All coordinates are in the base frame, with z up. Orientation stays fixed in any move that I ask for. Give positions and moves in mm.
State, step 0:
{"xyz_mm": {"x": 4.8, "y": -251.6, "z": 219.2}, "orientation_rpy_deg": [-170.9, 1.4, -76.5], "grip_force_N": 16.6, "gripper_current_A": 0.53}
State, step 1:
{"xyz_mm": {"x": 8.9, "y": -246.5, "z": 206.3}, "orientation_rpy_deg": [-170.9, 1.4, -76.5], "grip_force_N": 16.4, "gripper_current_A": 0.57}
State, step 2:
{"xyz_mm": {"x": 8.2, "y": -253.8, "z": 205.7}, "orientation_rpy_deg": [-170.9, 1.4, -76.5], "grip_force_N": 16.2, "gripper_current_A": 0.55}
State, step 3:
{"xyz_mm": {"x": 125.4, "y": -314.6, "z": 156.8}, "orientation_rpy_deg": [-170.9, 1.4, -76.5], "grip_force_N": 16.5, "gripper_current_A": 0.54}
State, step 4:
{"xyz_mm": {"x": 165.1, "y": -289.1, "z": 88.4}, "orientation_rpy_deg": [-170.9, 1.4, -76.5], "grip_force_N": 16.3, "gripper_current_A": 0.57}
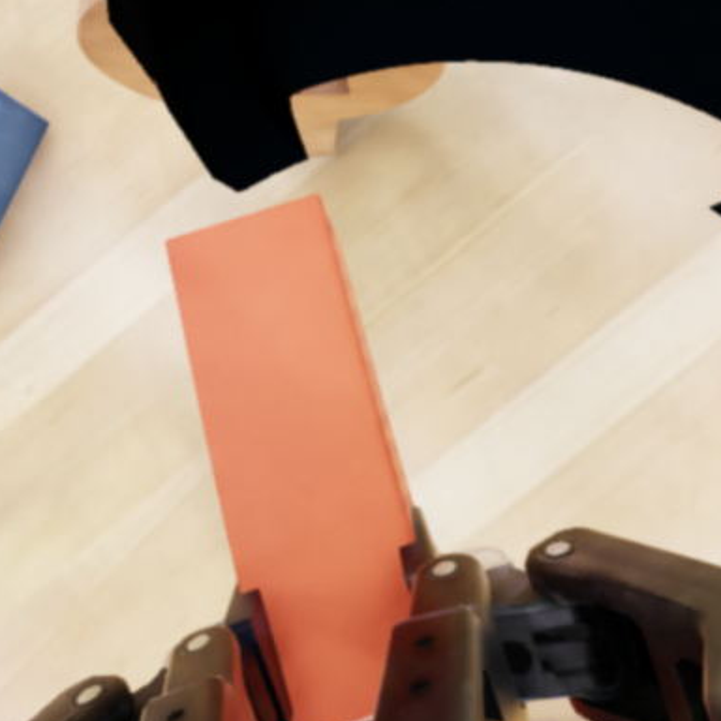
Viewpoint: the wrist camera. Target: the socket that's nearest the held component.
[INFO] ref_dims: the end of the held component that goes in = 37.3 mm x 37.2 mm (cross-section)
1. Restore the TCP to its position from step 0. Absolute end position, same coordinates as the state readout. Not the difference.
{"x": 4.8, "y": -251.6, "z": 219.2}
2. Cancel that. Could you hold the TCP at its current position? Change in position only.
{"x": 0.0, "y": 0.0, "z": 0.0}
